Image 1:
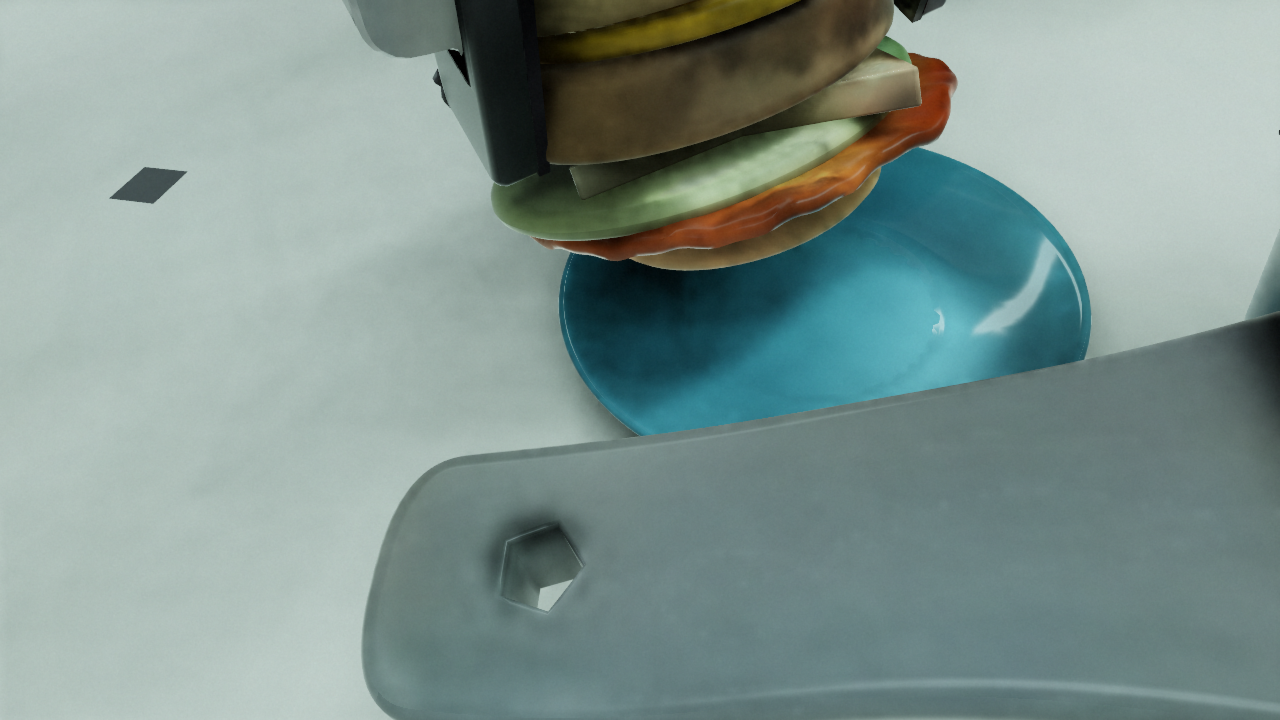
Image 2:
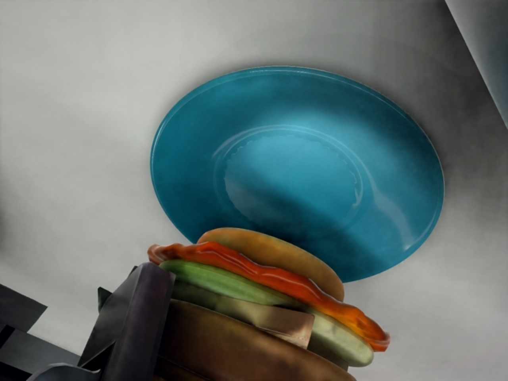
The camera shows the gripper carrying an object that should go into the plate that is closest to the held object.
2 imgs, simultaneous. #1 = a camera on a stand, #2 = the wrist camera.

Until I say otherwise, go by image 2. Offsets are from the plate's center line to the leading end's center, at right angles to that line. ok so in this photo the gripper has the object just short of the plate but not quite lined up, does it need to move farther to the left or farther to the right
farther to the right
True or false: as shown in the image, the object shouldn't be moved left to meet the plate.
True
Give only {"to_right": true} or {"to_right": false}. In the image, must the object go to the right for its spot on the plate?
{"to_right": true}
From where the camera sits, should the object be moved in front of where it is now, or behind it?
in front
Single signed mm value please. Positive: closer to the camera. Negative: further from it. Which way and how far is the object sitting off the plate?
-13.3
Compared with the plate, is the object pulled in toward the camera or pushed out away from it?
Pushed out
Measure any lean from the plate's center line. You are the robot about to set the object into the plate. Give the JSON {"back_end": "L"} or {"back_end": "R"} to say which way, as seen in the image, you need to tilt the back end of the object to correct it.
{"back_end": "R"}
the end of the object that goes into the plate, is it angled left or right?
right
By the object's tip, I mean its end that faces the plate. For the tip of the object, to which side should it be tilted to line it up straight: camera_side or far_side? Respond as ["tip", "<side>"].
["tip", "far_side"]
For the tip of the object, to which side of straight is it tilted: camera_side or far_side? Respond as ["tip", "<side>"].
["tip", "camera_side"]
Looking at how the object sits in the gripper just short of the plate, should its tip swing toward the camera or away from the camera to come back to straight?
Its tip should swing 15° away from the camera.
